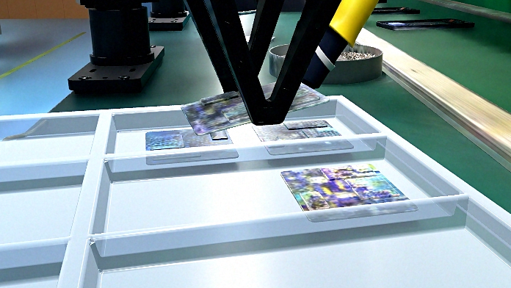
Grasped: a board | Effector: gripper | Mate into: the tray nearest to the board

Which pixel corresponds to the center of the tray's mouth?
(269, 174)

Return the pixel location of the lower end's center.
(251, 104)

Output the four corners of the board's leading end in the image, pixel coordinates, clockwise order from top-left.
(180, 107), (293, 79), (332, 101), (197, 137)

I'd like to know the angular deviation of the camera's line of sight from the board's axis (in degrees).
74.1°

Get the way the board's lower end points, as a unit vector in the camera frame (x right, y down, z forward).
[0.17, 0.93, 0.33]

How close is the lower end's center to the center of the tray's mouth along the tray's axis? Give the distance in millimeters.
36 mm

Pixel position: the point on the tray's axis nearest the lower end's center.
(269, 107)

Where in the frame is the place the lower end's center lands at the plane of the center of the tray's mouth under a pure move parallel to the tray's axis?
(252, 170)

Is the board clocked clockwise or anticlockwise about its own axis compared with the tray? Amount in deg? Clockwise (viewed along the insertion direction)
Anticlockwise, 3.9°

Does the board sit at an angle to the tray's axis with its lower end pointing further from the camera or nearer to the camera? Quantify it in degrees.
Further, 1.3°

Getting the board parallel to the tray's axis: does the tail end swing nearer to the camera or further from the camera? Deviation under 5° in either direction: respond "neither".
neither

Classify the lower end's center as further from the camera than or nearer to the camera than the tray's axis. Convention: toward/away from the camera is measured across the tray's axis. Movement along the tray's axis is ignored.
Further

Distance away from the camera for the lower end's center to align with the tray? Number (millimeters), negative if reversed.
-6

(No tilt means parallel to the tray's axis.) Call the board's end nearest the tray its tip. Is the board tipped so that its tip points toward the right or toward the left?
Its tip points toward the right.

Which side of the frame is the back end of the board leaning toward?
Left
